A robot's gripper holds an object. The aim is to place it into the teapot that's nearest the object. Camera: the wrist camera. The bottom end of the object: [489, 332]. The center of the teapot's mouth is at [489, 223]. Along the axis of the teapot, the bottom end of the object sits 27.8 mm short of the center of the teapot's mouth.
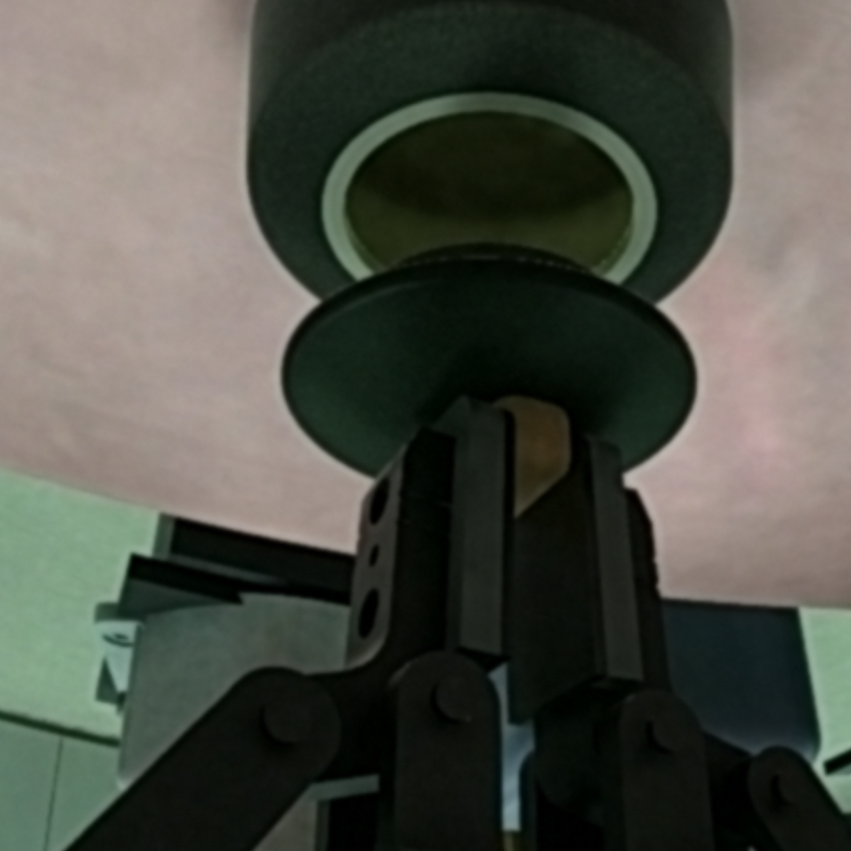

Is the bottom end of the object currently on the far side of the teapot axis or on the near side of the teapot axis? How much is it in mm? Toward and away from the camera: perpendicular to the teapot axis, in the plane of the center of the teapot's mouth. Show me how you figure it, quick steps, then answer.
Leading end at [489, 332], teapot at [489, 223]
Gap along the axis ≈ 27.8 mm
Pushed straight in, it lands at [490, 202]
Its miss has a component of 20.7 px to the near side
Scale that way ≈ 4.07 px/mm
Offset = 20.7 / 4.07 = 5.1 mm
Final answer: 5.1 mm to the near side
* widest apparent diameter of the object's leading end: 277 px
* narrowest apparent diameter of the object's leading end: 166 px
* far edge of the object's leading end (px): [489, 407]
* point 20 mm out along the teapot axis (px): [488, 313]
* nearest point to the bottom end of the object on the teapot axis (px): [488, 352]
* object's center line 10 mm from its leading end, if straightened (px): [489, 386]
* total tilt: 1°
